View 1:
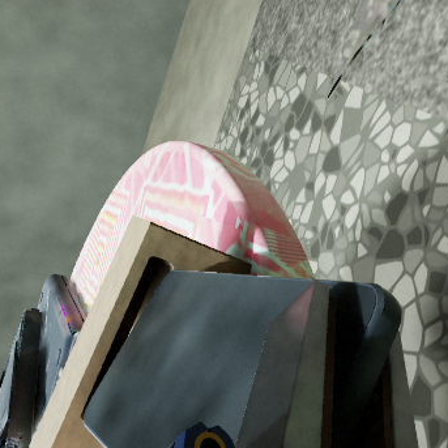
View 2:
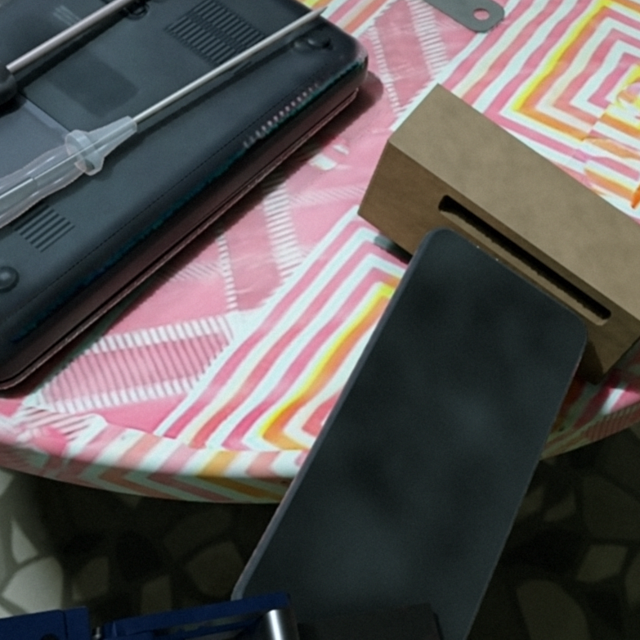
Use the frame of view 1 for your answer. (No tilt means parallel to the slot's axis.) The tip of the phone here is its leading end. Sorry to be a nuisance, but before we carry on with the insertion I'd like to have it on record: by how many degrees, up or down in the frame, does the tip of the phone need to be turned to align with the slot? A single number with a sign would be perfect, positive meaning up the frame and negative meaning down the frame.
+8°
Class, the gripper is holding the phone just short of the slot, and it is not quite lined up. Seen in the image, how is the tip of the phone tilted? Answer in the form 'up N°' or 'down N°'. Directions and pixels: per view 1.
down 8°
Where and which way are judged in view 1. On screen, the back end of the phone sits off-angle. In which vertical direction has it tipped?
Up
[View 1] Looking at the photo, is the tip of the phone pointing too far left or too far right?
It's pointing too far left.
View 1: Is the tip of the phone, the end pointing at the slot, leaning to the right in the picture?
No
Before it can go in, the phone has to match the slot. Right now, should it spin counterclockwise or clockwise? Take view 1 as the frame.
counterclockwise
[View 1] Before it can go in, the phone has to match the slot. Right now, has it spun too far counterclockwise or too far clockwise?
clockwise
